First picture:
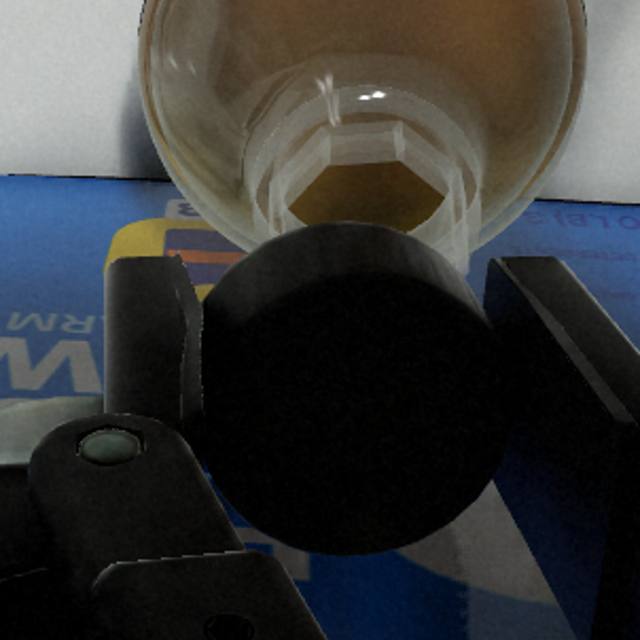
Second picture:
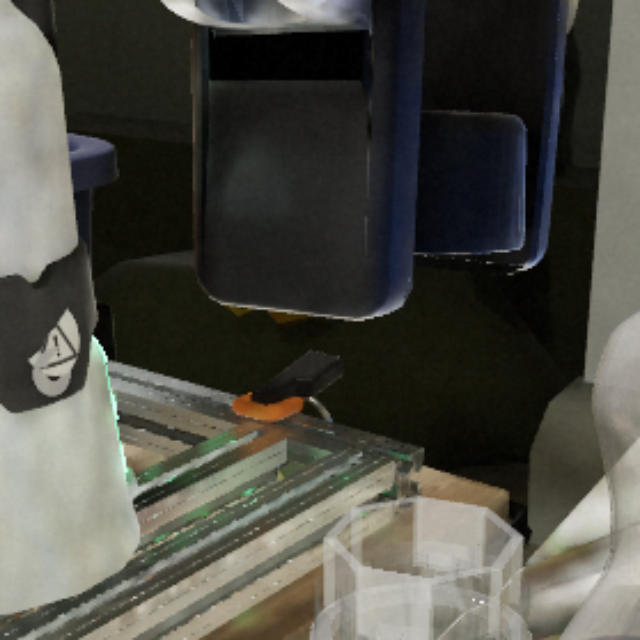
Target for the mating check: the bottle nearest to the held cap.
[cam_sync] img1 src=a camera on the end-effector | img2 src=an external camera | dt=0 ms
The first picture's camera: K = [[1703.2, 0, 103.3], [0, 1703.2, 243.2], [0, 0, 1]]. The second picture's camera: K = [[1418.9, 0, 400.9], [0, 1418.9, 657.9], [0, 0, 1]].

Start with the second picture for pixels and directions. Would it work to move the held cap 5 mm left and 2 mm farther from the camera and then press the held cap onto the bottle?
No. That move goes the wrong way. Tilt the held cap's rear end 10° closer to the camera, pivoting on its leading end. Shift the held cap 5 mm right and 2 mm farther from the camera. Then slide it straight on.
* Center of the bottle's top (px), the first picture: (369, 243)
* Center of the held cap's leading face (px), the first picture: (334, 363)
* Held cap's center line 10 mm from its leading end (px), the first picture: (353, 408)
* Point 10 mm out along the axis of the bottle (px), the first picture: (371, 279)
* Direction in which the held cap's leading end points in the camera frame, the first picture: [-0.05, -0.36, 0.93]
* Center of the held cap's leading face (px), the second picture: (385, 241)
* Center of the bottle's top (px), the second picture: (424, 536)
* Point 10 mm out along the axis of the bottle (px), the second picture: (426, 461)
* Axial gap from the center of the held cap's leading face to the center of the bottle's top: 37 mm
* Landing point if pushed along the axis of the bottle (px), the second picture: (385, 544)
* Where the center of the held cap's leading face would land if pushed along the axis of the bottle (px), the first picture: (334, 215)
